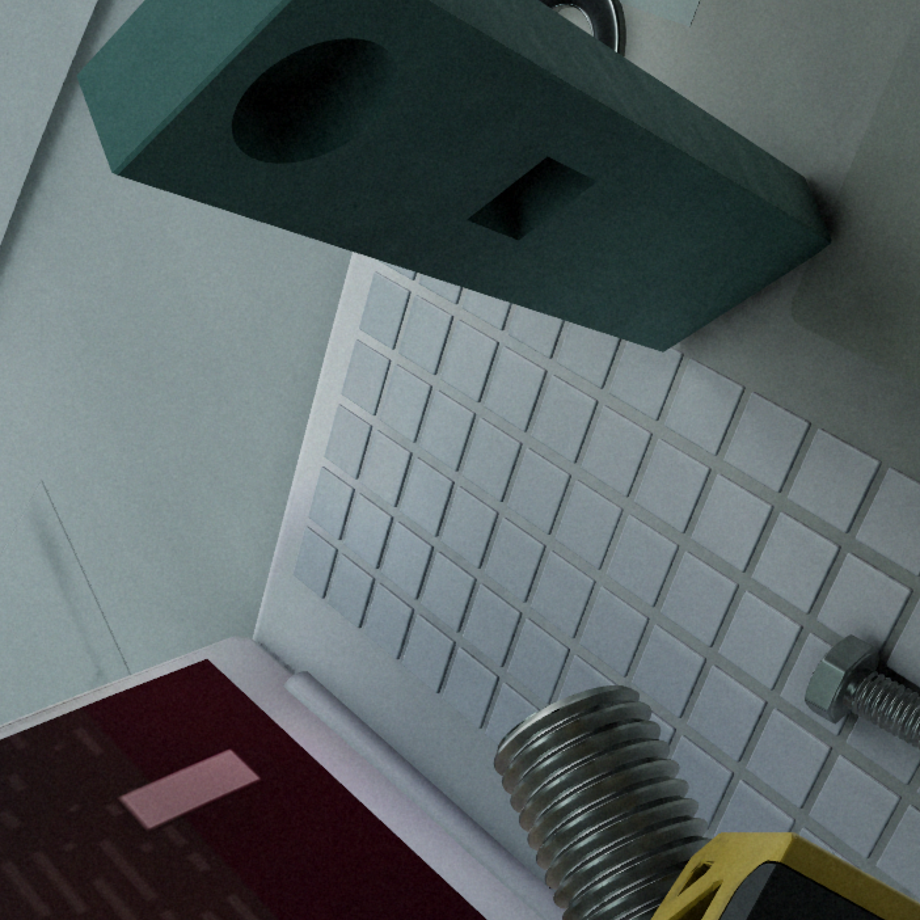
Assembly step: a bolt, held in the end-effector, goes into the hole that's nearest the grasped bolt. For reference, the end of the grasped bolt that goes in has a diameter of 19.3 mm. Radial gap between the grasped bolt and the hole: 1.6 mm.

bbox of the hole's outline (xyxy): [231, 38, 397, 163]
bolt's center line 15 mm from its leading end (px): [615, 835]
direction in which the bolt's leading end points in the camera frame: [-0.35, -0.88, 0.32]
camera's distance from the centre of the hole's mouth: 20.0 cm
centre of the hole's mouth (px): [315, 104]
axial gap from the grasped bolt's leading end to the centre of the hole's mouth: 85.4 mm
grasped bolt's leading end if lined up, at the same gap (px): [558, 724]
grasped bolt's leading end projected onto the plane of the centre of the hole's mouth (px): [318, 101]
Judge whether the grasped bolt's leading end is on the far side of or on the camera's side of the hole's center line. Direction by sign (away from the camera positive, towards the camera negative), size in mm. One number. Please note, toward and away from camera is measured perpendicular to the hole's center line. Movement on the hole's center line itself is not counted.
-0.4
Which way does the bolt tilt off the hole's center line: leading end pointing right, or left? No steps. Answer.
left
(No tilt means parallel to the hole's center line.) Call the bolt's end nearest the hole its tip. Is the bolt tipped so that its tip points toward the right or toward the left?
Its tip points toward the left.
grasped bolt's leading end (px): [562, 722]
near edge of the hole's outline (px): [294, 52]
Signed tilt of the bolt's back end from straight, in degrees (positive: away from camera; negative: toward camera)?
-10°
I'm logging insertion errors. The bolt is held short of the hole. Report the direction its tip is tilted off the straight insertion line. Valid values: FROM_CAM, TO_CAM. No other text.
FROM_CAM
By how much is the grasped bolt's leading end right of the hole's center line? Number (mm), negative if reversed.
0.5
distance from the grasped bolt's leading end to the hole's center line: 0.6 mm
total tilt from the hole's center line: 11 deg
